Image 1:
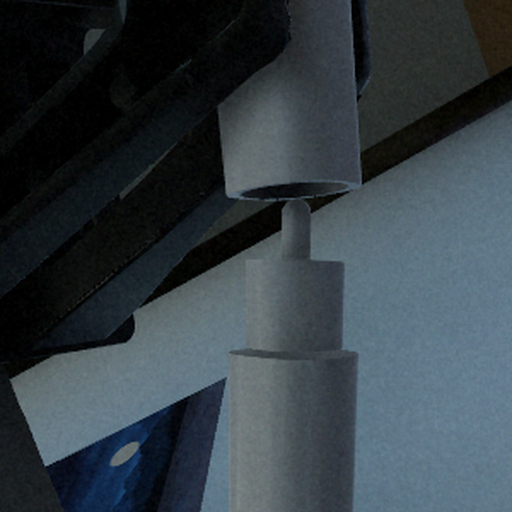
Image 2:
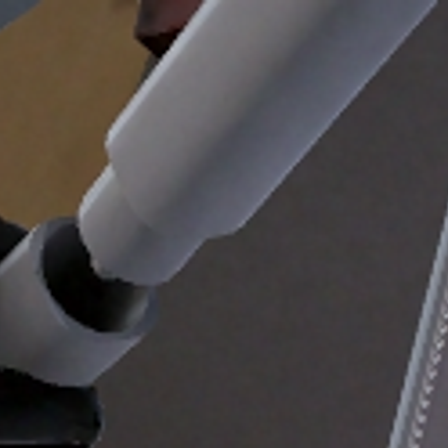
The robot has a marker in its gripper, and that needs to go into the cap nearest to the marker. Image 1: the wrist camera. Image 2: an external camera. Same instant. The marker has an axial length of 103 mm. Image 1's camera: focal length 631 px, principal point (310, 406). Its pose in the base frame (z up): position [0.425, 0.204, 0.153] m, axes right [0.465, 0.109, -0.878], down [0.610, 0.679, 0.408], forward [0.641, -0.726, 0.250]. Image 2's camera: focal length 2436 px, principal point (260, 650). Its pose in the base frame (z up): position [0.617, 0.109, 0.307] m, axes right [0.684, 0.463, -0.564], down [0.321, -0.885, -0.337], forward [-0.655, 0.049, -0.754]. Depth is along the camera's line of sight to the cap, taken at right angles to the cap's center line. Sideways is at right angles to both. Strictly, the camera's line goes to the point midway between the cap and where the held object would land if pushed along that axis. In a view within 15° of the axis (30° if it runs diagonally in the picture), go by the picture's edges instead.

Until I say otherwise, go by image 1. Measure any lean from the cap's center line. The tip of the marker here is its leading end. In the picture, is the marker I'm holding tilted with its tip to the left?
No
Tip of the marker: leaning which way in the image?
Right
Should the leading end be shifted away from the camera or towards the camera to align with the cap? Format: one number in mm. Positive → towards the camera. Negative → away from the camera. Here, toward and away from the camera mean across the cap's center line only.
0
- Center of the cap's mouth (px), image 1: (294, 190)
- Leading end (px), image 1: (296, 198)
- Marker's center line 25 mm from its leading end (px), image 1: (293, 437)
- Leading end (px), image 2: (101, 271)
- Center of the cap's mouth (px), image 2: (95, 277)
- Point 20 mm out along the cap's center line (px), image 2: (214, 166)
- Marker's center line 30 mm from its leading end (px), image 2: (258, 76)
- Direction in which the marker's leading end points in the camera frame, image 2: [-0.47, 0.40, 0.79]
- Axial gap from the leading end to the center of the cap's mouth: 1 mm
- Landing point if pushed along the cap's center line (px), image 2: (97, 275)
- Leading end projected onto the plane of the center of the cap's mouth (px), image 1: (296, 190)
